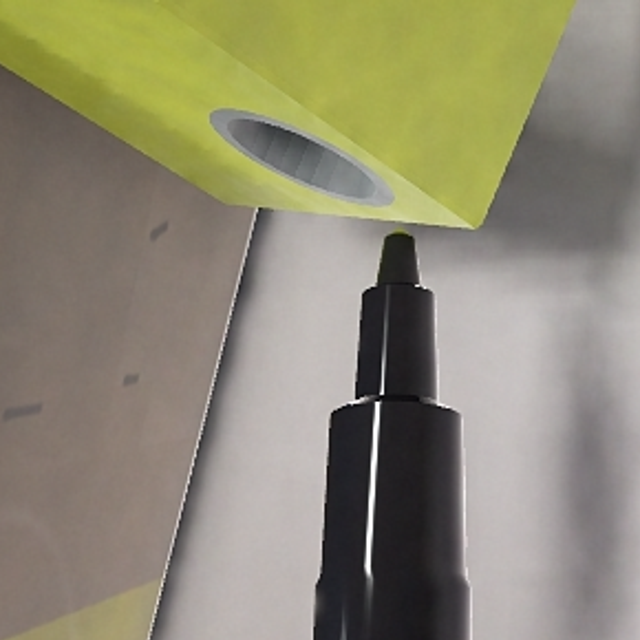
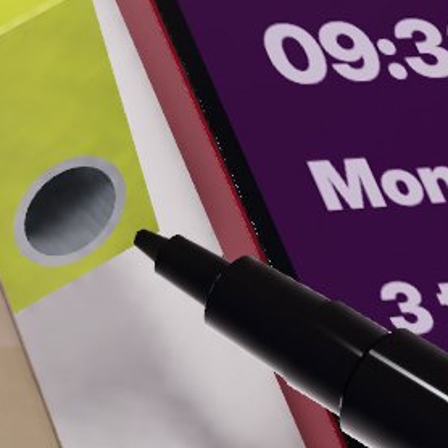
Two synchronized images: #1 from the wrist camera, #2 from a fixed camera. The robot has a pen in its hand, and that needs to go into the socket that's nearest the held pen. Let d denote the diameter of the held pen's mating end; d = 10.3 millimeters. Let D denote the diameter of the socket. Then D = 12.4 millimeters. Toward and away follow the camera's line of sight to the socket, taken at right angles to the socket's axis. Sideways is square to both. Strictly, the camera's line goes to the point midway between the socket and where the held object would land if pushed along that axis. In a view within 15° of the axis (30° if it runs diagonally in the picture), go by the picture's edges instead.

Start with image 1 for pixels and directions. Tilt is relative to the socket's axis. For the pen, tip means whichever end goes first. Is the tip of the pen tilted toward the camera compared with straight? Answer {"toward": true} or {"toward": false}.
{"toward": false}
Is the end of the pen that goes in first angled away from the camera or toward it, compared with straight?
away
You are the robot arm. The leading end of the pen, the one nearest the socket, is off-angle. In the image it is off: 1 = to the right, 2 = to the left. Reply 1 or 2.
2
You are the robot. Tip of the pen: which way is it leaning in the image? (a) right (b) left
b
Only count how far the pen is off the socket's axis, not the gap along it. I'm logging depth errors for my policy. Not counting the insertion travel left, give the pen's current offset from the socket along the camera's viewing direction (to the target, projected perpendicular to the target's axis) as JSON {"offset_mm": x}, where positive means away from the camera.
{"offset_mm": -1.5}
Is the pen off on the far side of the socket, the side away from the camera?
No
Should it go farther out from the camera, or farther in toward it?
Farther out from the camera, 1.5 mm.
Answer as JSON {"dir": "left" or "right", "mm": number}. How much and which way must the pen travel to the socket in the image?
{"dir": "left", "mm": 8.8}
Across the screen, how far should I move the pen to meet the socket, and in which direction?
8.8 mm to the left
